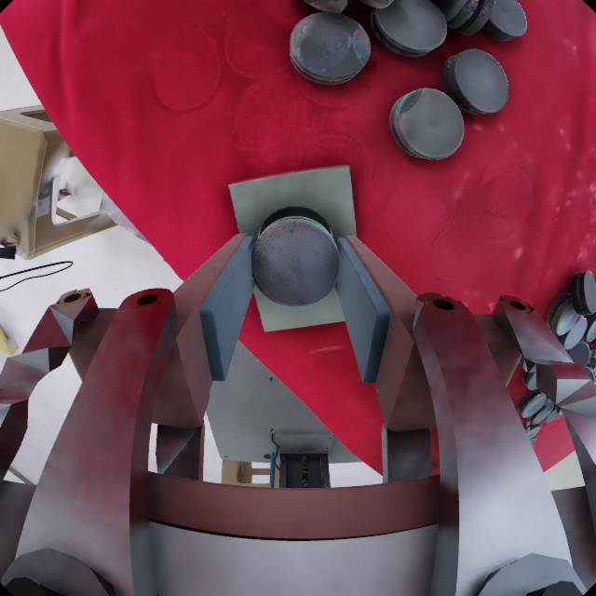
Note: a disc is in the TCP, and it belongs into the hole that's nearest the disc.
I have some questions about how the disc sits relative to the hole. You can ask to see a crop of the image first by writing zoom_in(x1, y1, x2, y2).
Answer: zoom_in(230, 150, 370, 290)
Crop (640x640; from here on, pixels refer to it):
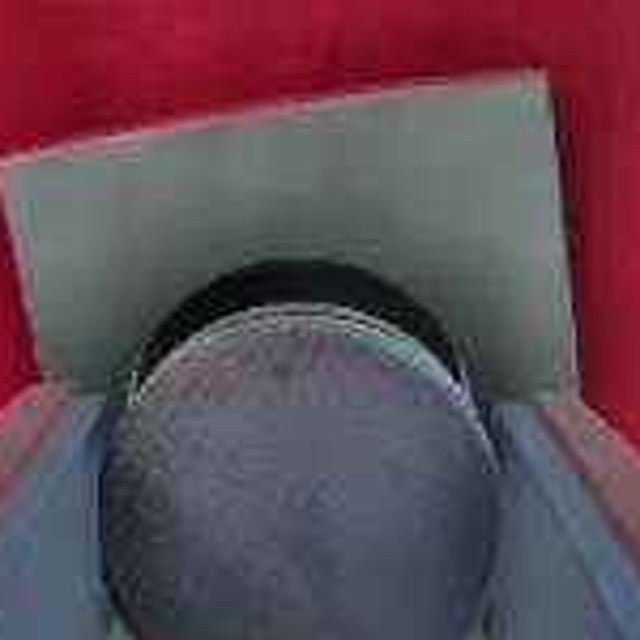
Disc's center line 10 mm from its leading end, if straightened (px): [301, 533]
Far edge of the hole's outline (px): [303, 586]
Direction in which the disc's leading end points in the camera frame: [-0.01, -0.40, 0.91]
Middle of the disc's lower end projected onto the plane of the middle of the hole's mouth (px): [299, 435]
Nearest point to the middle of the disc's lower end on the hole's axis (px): [300, 482]
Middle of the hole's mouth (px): [299, 429]
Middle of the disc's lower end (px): [300, 488]

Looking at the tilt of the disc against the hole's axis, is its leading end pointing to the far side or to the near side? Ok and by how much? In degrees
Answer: 6° to the far side

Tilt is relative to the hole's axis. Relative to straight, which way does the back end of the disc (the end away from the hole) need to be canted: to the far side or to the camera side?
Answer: Far side
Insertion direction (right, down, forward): [-0.02, -0.49, 0.87]
